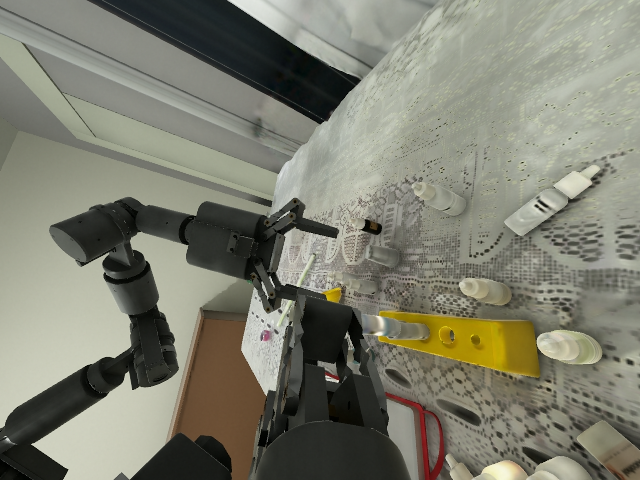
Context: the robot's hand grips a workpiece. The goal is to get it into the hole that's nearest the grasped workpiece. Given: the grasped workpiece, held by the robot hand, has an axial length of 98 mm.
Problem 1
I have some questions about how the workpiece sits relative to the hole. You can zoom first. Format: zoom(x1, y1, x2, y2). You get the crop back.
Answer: zoom(330, 260, 480, 410)
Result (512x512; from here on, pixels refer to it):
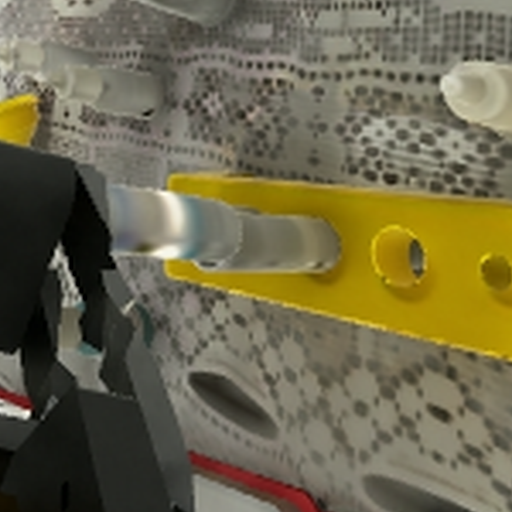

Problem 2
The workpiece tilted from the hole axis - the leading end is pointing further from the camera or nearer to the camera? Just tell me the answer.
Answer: nearer

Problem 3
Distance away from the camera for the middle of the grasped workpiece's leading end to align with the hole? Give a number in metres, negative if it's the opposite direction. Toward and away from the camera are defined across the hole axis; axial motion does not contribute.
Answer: -0.003

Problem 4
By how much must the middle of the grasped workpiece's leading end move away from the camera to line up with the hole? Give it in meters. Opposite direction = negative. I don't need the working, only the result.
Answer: -0.003
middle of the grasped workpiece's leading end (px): (229, 232)
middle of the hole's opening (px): (397, 256)
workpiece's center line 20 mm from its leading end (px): (164, 224)
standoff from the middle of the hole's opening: 0.066 m
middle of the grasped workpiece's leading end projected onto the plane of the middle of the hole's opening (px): (387, 245)
